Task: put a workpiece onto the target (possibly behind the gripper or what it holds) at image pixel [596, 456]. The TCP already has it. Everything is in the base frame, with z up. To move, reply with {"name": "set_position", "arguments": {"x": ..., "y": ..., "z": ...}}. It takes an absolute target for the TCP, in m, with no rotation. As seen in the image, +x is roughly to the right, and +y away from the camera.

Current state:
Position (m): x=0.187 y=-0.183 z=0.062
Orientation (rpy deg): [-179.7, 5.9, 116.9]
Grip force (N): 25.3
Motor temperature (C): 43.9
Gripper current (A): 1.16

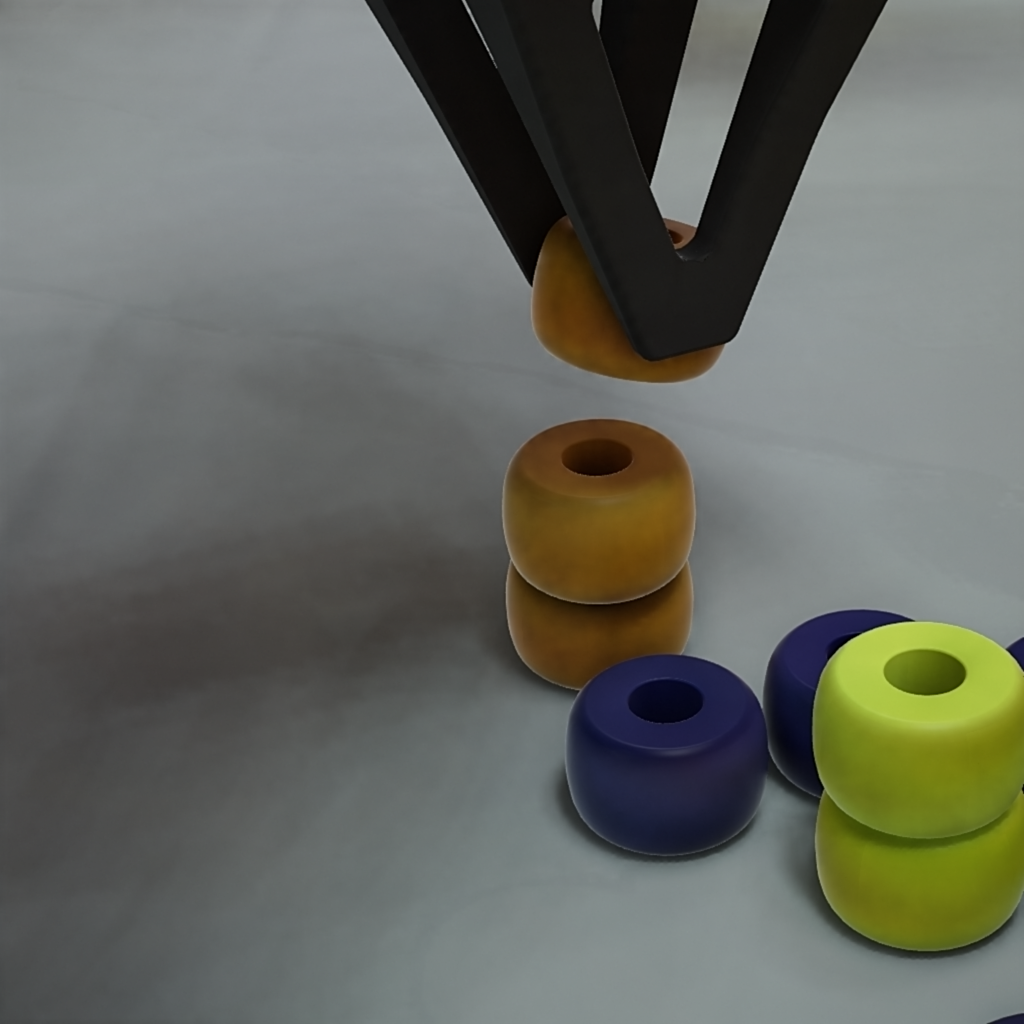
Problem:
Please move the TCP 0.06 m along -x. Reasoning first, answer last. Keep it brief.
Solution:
Now at x=0.187 y=-0.183 z=0.062
Move by x=-0.060 y=0.000 z=0.000
x: 0.187 - 0.060 = 0.127
y: -0.183 + 0.000 = -0.183
z: 0.062 + 0.000 = 0.062
Answer: {"name": "set_position", "arguments": {"x": 0.127, "y": -0.183, "z": 0.062}}
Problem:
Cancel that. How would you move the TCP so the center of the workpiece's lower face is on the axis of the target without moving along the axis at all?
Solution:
{"name": "set_position", "arguments": {"x": 0.183, "y": -0.179, "z": 0.062}}
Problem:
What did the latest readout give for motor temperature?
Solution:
43.9 C
